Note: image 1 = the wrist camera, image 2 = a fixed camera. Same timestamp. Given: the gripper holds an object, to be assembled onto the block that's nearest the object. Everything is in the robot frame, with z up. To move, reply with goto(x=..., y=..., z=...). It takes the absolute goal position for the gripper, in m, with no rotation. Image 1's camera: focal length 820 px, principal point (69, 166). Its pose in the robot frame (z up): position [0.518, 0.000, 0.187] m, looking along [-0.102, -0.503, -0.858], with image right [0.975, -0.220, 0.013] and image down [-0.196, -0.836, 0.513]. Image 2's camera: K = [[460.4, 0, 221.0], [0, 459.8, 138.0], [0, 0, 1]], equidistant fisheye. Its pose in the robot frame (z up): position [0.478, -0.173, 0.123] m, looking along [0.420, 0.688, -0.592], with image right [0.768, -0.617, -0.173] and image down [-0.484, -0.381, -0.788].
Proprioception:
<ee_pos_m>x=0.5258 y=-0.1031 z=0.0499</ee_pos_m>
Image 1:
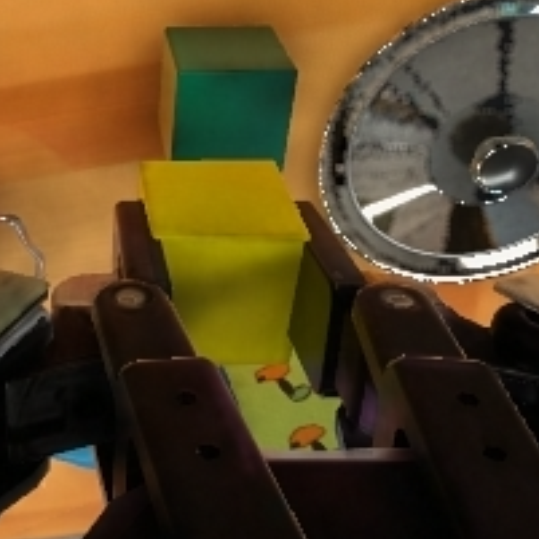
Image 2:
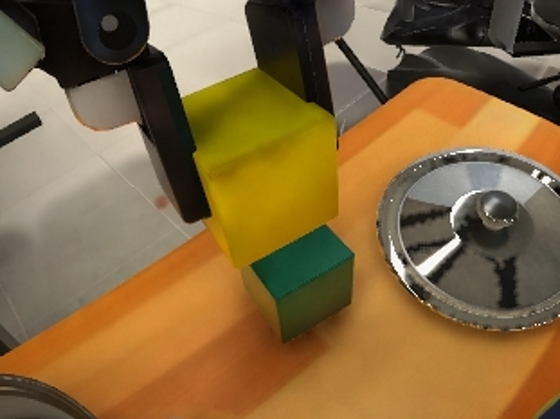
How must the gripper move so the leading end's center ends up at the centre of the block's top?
goto(x=0.5388, y=-0.0991, z=0.0184)
